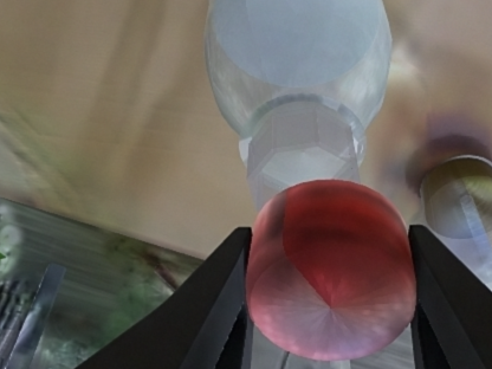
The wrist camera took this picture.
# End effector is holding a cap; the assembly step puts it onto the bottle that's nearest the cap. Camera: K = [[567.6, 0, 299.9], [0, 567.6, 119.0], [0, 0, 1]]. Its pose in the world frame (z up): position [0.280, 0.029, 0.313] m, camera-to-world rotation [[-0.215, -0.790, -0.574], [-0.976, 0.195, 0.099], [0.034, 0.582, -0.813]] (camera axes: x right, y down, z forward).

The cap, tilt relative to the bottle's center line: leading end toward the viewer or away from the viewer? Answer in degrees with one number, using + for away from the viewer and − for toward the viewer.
5
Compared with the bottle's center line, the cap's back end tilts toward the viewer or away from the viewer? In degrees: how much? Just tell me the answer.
5° toward
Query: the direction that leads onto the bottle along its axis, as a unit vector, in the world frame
[0.00, 0.00, -1.00]
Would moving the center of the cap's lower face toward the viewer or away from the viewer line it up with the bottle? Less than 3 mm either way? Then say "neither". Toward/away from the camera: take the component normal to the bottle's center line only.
neither
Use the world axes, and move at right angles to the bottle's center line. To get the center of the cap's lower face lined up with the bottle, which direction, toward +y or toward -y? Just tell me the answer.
+y
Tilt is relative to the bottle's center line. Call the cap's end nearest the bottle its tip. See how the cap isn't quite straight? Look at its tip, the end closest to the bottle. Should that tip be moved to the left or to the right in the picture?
Left
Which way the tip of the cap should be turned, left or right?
It should be turned to the left.
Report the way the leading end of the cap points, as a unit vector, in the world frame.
[-0.10, -0.04, -0.99]
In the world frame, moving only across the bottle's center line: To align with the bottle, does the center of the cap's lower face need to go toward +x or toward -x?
+x
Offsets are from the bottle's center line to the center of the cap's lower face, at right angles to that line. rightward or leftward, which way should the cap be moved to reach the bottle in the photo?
leftward
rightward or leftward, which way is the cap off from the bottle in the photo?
rightward
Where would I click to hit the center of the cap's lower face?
(330, 242)
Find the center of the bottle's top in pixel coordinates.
(304, 187)
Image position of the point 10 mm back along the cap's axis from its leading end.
(330, 278)
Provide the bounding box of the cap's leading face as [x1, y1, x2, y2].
[252, 179, 408, 297]
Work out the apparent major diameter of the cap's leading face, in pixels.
156
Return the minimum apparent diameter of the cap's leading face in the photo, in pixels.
117
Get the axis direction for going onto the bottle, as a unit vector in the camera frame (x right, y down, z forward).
[-0.03, -0.58, 0.81]
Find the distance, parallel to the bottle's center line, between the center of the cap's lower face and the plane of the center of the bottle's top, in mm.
16.8 mm
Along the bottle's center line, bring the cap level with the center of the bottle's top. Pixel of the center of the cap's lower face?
(324, 187)
